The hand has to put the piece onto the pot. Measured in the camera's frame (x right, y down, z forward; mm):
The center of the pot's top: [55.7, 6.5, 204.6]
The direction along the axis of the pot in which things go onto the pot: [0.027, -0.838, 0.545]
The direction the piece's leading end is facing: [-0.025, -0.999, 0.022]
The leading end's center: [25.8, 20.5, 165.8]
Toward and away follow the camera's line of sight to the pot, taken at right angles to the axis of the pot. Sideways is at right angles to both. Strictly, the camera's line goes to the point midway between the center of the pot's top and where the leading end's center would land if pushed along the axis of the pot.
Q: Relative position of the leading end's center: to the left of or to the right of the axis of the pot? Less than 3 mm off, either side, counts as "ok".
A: Left
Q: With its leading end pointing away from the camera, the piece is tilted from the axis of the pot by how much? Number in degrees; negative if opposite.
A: -32
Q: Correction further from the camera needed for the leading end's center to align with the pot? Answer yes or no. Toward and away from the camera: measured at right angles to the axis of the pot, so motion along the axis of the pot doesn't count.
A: Yes
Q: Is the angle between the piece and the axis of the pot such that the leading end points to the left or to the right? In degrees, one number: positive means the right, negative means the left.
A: 4
